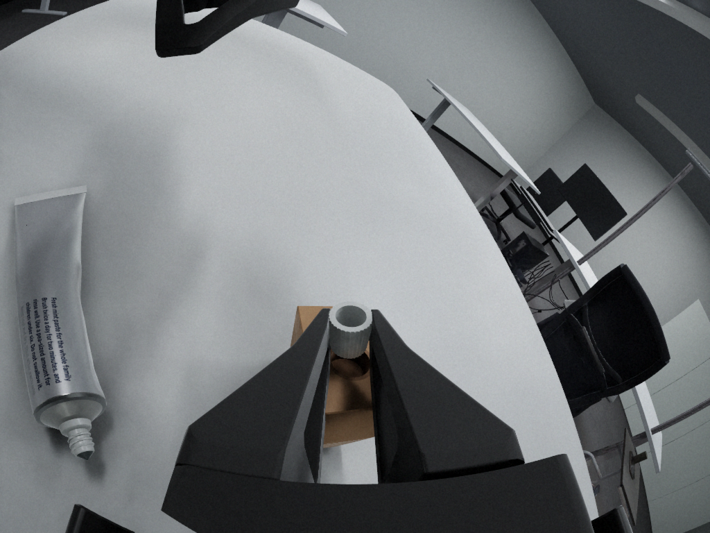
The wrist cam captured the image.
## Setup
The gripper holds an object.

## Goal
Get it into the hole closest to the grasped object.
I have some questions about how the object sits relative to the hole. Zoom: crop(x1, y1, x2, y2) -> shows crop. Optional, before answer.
crop(280, 290, 380, 390)
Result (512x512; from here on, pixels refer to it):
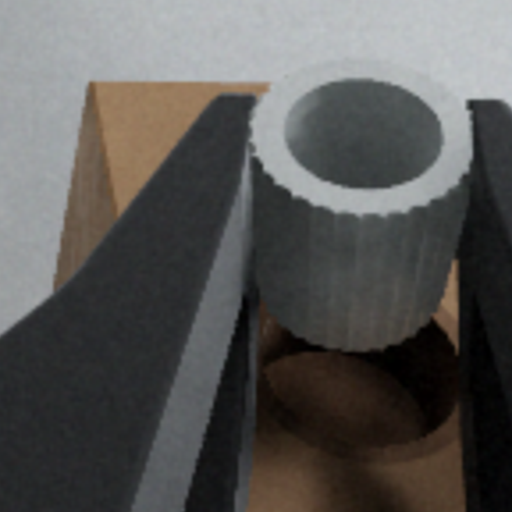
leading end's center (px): [350, 284]
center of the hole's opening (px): [362, 361]
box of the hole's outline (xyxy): [260, 282, 462, 446]
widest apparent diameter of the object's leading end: 189 px
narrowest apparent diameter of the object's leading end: 142 px
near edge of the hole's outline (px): [333, 438]
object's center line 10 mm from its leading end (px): [358, 193]
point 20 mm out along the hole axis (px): [430, 193]
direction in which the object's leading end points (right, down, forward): [-0.07, 0.82, 0.57]

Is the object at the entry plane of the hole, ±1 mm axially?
no
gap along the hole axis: 8.5 mm
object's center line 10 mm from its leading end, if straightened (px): [382, 196]
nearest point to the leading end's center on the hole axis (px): [389, 294]
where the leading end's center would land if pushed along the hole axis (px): [324, 351]

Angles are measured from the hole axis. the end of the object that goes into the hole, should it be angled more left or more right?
left

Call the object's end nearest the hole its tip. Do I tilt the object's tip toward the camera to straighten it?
Yes.

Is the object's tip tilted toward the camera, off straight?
No.

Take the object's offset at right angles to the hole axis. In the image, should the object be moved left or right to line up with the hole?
Right

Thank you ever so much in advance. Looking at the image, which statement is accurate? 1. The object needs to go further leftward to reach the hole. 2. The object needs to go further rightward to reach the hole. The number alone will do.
2
